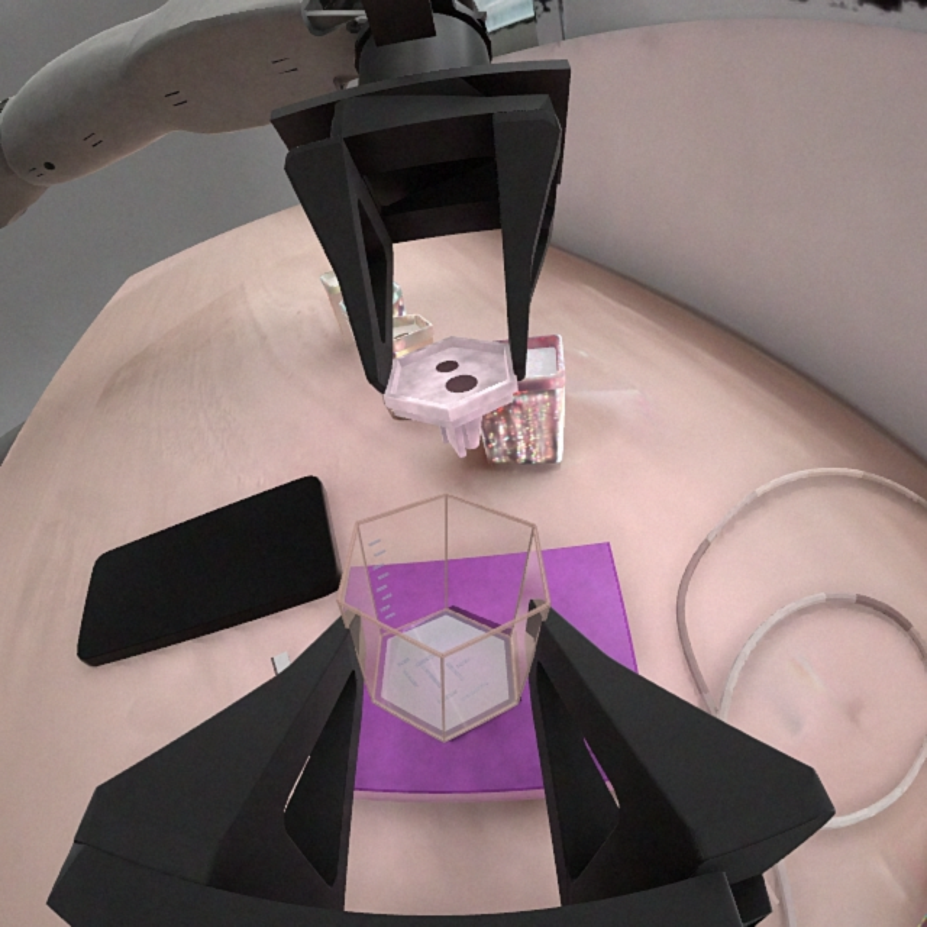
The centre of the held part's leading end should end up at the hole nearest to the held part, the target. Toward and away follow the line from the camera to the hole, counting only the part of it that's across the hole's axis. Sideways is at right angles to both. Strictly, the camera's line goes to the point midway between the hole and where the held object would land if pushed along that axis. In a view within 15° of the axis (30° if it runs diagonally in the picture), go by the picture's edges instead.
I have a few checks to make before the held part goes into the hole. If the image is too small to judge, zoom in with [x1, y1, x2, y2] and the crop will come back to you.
[270, 490, 650, 870]
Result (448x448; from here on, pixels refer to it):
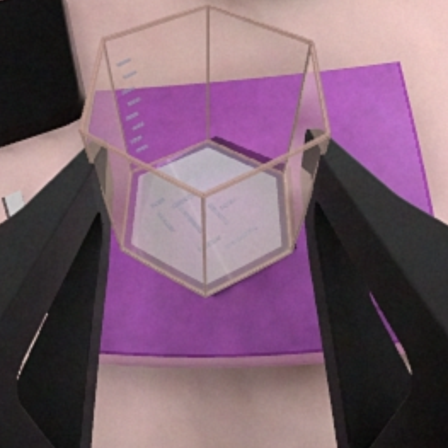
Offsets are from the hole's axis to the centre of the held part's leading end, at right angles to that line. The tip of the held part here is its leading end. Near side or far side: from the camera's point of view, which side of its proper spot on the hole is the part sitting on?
Near side
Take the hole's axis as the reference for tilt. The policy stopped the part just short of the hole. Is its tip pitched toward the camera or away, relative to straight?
Its tip is pitched toward the camera.
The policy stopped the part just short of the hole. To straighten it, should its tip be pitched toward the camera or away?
Its tip should be pitched away from the camera.
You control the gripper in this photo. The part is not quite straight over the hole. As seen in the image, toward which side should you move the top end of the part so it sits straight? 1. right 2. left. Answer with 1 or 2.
2
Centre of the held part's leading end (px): (207, 213)
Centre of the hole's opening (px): (215, 211)
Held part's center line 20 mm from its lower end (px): (206, 163)
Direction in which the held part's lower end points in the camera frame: [-0.02, 0.83, 0.55]
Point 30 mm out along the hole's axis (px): (190, 158)
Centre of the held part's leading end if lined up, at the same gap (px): (206, 193)
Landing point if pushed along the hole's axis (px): (216, 230)
